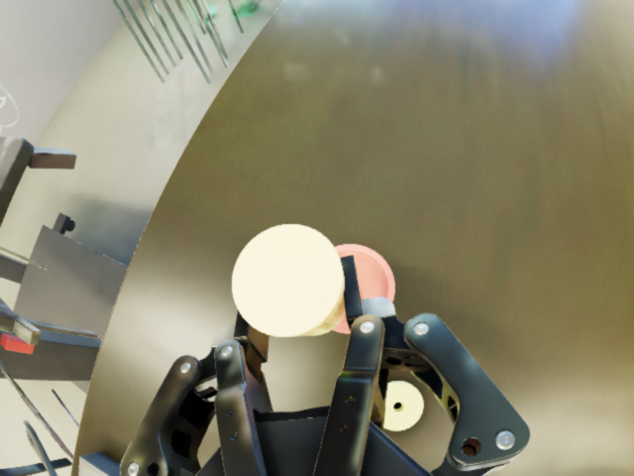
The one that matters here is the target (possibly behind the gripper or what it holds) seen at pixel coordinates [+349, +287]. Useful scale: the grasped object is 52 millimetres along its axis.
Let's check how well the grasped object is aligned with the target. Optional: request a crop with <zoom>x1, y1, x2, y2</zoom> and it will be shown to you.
<zoom>210, 180, 450, 420</zoom>
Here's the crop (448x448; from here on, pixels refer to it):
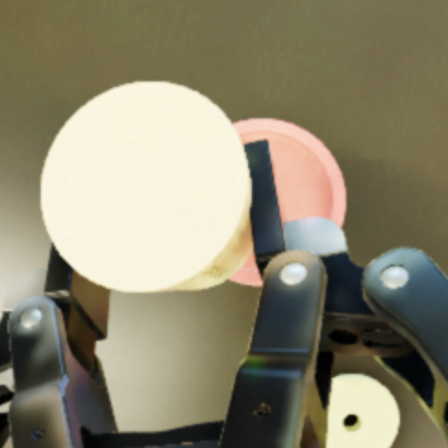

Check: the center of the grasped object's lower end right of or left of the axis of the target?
Left

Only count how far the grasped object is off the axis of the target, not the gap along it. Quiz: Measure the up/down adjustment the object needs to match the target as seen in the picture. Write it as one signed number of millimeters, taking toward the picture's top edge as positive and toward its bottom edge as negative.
+10.4 mm

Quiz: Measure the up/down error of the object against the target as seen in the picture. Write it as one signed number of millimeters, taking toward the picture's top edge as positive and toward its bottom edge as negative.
-10.4 mm

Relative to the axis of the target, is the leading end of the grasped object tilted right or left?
Right

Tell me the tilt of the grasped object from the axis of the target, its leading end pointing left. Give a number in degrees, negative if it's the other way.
-5

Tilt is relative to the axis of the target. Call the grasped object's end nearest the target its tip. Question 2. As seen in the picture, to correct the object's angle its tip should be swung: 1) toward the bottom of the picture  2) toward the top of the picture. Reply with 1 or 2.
2
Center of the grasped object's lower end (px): [193, 225]
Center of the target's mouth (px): [260, 199]
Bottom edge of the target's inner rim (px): [262, 271]
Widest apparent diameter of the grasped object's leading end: 129 px
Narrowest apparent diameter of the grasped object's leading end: 124 px
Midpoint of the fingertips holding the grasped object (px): [173, 183]
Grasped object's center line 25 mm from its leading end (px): [171, 208]
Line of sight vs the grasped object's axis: 16°
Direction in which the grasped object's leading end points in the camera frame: [0.21, 0.35, 0.91]

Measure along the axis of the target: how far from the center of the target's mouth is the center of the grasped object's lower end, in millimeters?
Hard to tell from nearly end-on: roughly 4 to 25 mm. A side view would settle it.
